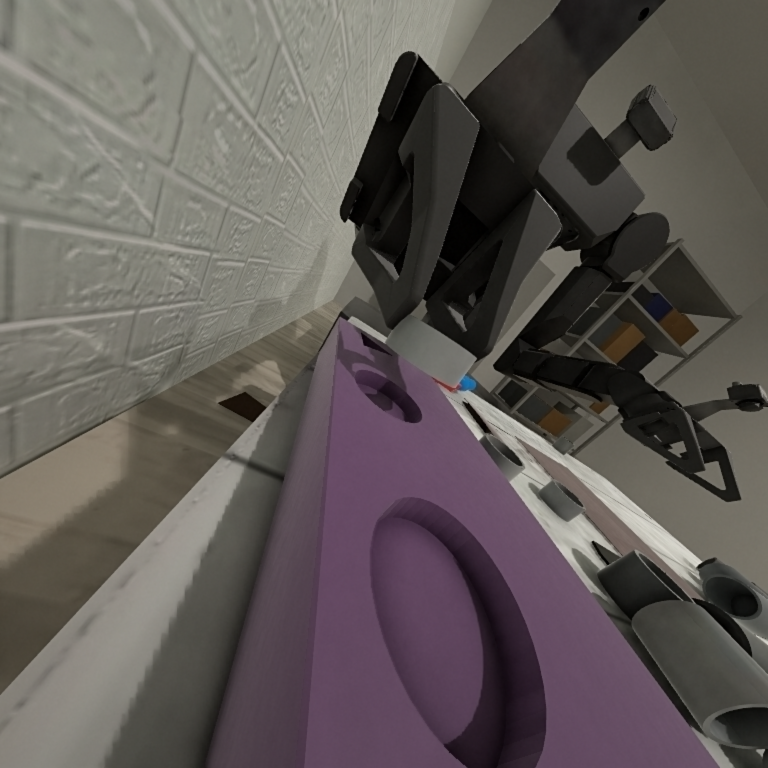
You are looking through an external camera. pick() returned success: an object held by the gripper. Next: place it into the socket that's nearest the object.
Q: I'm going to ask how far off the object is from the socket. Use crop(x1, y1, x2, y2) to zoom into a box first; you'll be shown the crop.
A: crop(290, 320, 470, 500)
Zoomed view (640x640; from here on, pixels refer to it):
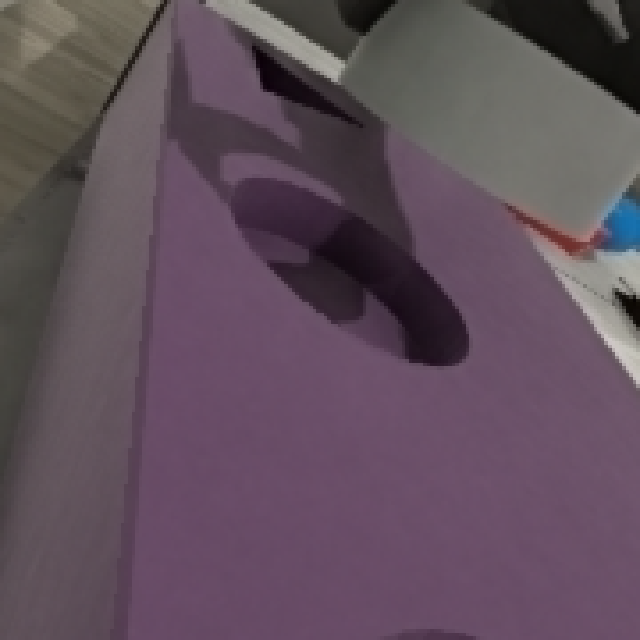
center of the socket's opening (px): (353, 264)
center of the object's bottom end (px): (462, 156)
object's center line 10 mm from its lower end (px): (524, 63)
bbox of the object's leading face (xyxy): [337, 76, 587, 242]
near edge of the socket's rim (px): (316, 310)
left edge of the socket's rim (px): (239, 180)
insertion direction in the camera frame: [-0.55, 0.77, 0.32]
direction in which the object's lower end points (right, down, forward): [-0.53, 0.82, 0.24]
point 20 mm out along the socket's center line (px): (476, 96)
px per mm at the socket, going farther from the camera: 3.5
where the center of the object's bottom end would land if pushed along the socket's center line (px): (373, 275)
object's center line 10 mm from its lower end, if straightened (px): (529, 66)

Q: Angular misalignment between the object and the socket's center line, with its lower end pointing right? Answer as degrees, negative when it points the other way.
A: +2.6

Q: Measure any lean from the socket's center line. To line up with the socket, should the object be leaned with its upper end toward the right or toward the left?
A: Its upper end should be leaned toward the right.

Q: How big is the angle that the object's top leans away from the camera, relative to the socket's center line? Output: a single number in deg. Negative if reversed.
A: +4.6

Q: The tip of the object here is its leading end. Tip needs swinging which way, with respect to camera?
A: Away from the camera.

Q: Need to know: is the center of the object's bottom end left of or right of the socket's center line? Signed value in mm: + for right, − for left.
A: +2

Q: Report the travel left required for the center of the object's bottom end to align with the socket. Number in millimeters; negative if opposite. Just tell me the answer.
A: +2
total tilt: 5.3 degrees
